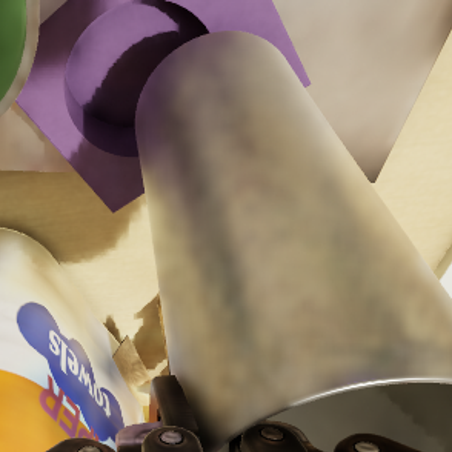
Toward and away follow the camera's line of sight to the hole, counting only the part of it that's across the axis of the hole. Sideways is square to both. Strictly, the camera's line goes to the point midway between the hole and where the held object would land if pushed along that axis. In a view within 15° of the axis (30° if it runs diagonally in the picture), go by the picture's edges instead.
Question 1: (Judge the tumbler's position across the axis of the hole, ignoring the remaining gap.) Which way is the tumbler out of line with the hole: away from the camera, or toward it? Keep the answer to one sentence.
It is out of line away from the camera.
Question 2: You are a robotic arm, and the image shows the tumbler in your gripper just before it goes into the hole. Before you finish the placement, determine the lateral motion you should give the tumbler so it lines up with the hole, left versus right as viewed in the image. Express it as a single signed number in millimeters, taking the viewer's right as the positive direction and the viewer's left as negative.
-27.7 mm
